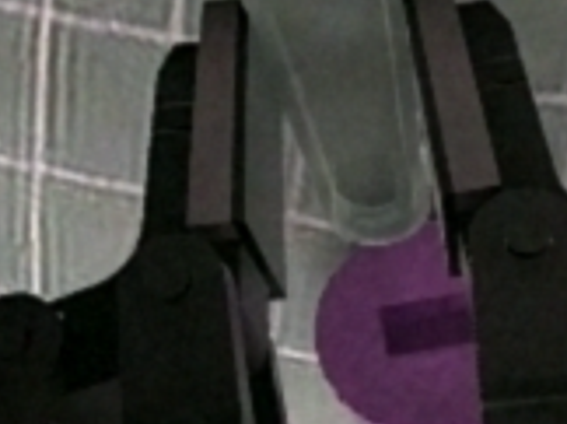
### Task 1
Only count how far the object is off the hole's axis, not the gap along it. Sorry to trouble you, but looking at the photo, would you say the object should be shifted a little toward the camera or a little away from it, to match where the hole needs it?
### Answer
toward
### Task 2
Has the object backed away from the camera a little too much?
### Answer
Yes
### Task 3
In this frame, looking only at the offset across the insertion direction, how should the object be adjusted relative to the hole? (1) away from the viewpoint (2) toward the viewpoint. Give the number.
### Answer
2
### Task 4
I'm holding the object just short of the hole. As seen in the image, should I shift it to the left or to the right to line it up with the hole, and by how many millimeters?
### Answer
To the right, 5.4 mm
